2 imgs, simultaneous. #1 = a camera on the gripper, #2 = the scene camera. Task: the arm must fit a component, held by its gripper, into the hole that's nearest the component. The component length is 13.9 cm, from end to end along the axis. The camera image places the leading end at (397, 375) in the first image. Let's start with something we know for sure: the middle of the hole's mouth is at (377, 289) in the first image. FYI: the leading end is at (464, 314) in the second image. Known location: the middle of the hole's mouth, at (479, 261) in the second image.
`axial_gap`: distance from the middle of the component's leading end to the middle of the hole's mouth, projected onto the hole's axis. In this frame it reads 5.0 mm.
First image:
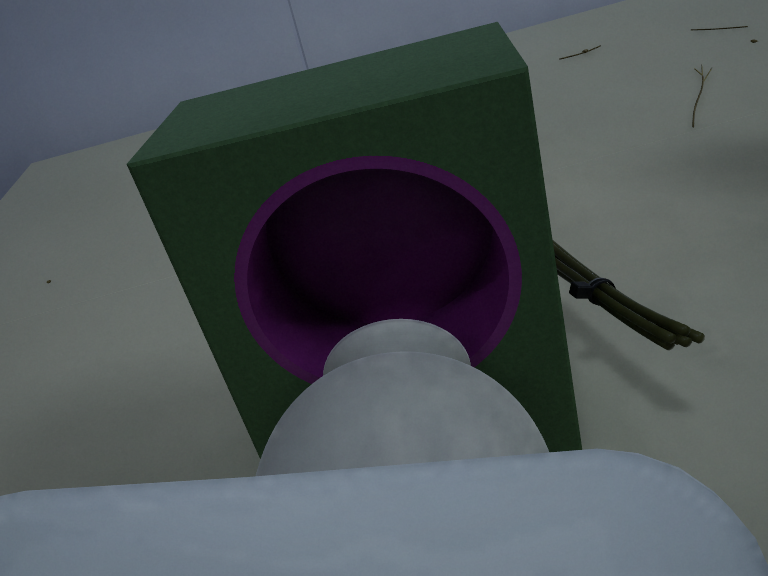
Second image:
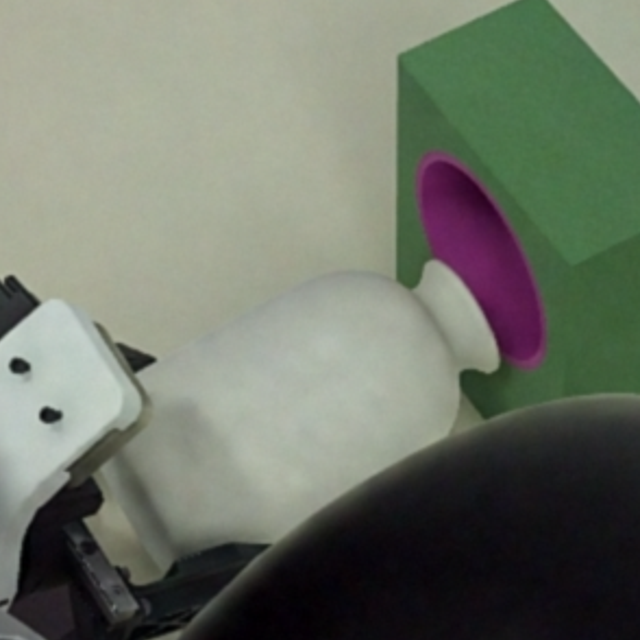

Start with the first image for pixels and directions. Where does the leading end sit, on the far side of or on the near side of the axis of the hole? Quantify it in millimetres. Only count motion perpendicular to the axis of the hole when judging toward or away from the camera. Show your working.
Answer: The first image: leading end at (397, 375), hole at (377, 289)
The second image: leading end at (464, 314), hole at (479, 261)
Let g be the gap along the axis, d the offset away from the first image's camera, and s the offset to the right in the first image
s ≈ 5.9 mm
In the first image it looks 26.6 mm out along the axis: 0.51 g + 0.86 d - 0.02 s = 26.6
In the second image it looks 13.4 mm out along the axis: 0.94 g + 0.33 d - 0.12 s = 13.4
Solving: g = 5.2 mm, d = 28.0 mm
Answer: far side, 28.0 mm

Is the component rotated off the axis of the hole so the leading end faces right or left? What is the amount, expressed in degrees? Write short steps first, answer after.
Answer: Leading end at (397, 375)
30 mm back along its center line: (401, 450)
If it were straight, that would be at (398, 442)
The difference has a component of 3.4 px right
At about 3.62 px/mm, that's 3.4 / 3.62 = 0.9 mm
Its back end leans asin(0.9 / 30) = 2° that way, so its leading end points left
Answer: left, 2°

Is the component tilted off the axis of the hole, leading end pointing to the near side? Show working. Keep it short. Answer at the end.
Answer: If it were straight, the component would be seen about 38° from end-on
It's seen about 43° from end-on
Its back end leans 43 - 38 = 5° to the far side, so its leading end points to the near side
Answer: yes
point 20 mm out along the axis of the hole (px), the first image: (377, 327)
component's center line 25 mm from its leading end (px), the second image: (405, 348)
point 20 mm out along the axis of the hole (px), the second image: (431, 284)
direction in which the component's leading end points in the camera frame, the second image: [0.86, -0.47, 0.19]
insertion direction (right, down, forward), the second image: [0.87, -0.41, 0.26]
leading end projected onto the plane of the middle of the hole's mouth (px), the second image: (476, 308)
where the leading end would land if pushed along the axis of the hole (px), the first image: (397, 365)

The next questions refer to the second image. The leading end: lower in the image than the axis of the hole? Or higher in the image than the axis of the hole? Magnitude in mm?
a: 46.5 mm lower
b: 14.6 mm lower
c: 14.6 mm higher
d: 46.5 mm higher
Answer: b

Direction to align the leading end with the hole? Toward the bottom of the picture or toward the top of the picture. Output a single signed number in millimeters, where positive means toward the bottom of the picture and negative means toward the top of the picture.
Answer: -14.6
